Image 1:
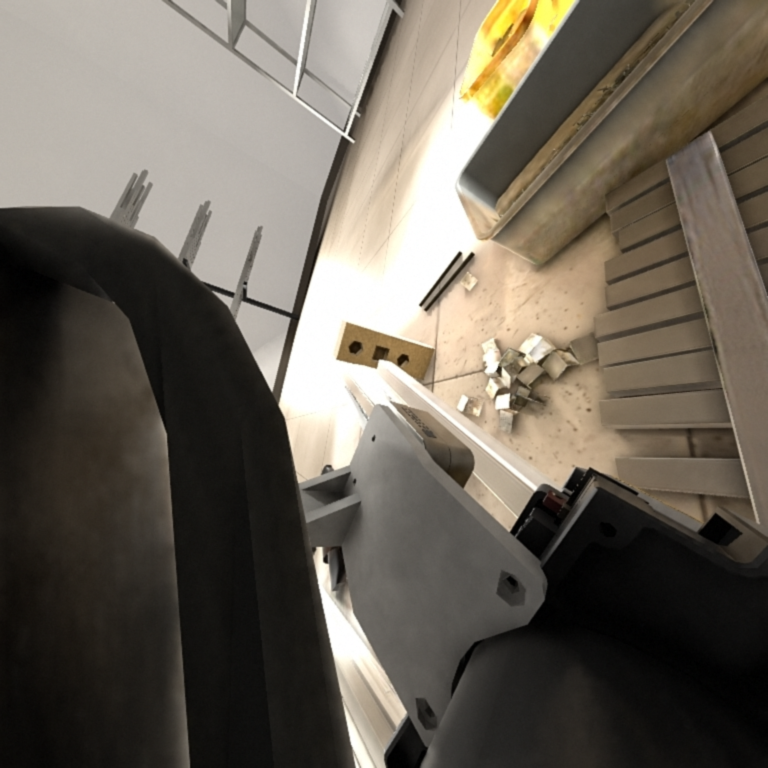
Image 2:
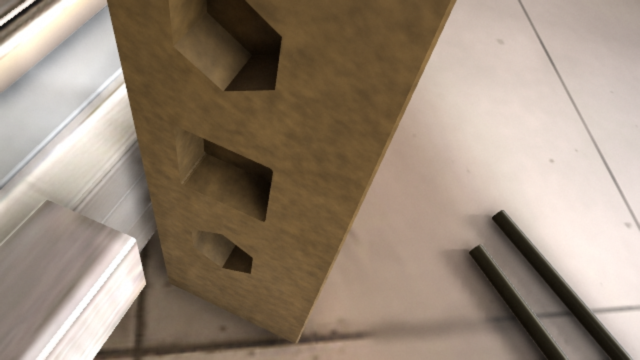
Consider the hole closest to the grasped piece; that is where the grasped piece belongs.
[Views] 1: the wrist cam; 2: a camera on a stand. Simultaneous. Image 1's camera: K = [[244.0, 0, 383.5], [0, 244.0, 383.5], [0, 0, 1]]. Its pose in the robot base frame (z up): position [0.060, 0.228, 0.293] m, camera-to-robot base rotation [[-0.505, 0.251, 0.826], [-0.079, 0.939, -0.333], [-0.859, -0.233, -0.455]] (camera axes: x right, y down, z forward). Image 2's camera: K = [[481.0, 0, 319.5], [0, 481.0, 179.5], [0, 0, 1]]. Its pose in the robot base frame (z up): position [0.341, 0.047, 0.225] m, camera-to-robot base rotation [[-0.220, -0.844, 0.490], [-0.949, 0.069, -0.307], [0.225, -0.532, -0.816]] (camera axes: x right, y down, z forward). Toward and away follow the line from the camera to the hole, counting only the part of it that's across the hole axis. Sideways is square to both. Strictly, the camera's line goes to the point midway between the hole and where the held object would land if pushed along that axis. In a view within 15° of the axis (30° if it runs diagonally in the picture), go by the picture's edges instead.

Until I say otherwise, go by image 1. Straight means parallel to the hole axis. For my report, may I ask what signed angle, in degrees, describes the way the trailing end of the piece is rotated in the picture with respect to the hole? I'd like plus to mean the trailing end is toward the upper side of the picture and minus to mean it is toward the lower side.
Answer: +2°

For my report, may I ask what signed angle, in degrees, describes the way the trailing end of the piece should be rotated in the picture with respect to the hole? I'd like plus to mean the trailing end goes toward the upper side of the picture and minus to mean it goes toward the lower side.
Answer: -2°

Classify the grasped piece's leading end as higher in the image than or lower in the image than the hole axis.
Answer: Lower

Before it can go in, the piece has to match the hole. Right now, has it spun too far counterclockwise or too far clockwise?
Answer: counterclockwise

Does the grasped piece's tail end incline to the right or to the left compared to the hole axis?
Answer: Left

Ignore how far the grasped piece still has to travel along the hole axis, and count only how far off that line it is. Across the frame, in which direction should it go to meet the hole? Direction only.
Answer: right

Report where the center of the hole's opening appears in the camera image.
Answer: (380, 354)

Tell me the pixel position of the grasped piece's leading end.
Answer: (383, 367)

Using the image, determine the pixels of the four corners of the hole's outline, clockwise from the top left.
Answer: (376, 345), (389, 349), (385, 363), (371, 360)

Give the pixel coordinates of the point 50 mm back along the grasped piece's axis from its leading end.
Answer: (393, 376)

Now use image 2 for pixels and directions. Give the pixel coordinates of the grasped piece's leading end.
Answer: (98, 244)

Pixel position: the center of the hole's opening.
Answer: (222, 177)

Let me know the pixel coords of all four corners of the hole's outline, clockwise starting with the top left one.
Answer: (173, 124), (273, 169), (265, 222), (180, 183)

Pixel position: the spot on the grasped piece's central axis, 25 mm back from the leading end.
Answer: (20, 337)

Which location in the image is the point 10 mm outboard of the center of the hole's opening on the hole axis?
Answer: (204, 204)

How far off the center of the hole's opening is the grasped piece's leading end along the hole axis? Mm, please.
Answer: 32.6 mm

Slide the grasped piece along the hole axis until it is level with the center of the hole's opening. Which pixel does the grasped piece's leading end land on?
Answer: (173, 150)

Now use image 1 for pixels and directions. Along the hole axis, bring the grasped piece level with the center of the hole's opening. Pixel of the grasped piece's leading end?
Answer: (377, 362)
